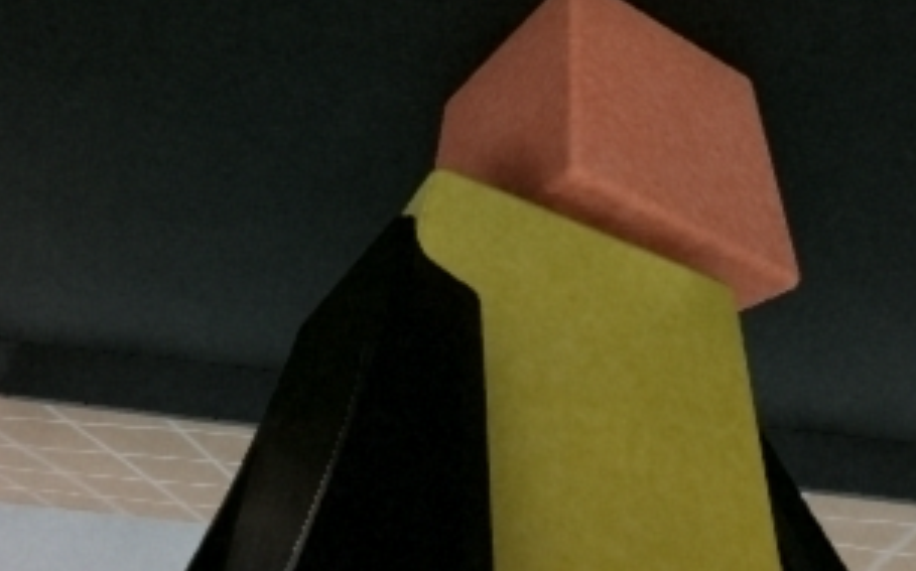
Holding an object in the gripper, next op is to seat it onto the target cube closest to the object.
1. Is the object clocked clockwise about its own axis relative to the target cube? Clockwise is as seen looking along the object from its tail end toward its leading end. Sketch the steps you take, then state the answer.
Across its leading end, its midline runs from (375, 245) to (641, 345)
Matched to the target cube, that would run from (383, 235) to (629, 352)
So it's rolled about 8° counterclockwise
=> no
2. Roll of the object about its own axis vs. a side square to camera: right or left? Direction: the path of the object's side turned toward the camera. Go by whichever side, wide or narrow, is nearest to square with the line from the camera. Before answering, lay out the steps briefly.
Across its leading end, its midline runs from (375, 245) to (641, 345)
Square to the camera, that would run from (367, 280) to (666, 316)
So it's rolled about 25° right
=> right
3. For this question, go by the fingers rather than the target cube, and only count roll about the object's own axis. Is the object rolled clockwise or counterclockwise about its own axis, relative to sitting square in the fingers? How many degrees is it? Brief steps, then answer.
Across its leading end, its midline runs from (375, 245) to (641, 345)
Square in the fingers, that would run from (385, 234) to (627, 353)
So it's rolled about 9° counterclockwise
=> counterclockwise, 9°
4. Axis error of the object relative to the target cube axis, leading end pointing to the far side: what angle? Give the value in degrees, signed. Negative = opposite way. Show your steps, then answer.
Leading end at (514, 297)
20 mm back along its center line: (496, 489)
If it were straight, that would be at (500, 493)
The difference has a component of 3.5 px to the near side
At about 3.15 px/mm, that's 3.5 / 3.15 = 1.1 mm
Its tail end leans asin(1.1 / 20) = 3° that way, so its leading end points to the far side
=> 3
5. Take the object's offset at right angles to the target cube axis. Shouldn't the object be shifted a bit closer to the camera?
No
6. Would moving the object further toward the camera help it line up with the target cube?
No
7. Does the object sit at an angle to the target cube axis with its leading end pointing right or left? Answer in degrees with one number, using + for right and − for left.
1
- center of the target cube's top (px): (595, 291)
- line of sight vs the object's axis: 59°
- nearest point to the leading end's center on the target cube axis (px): (596, 330)
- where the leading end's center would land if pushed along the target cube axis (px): (517, 258)
